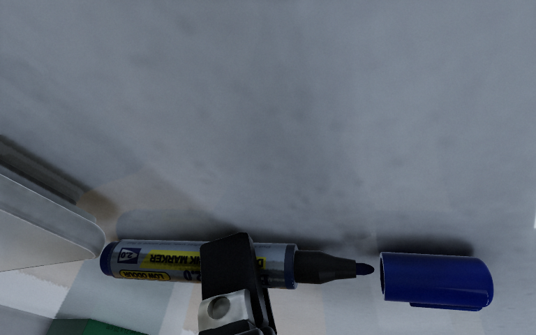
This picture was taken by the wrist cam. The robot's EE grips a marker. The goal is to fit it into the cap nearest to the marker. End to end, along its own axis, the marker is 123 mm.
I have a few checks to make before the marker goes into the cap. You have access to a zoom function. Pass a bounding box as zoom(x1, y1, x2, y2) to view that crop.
zoom(310, 220, 410, 320)
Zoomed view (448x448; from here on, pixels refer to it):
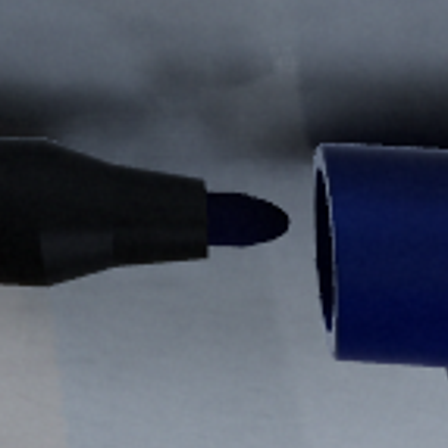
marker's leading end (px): (290, 222)
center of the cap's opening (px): (324, 248)
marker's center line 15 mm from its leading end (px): (114, 214)
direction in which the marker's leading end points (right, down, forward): [0.97, -0.04, -0.25]
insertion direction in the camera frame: [0.97, -0.03, -0.25]
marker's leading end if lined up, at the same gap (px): (291, 246)
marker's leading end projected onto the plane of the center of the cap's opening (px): (322, 223)

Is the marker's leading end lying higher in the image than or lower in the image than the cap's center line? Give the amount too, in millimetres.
2.1 mm higher

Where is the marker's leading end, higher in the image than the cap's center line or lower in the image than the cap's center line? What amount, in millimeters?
2.1 mm higher
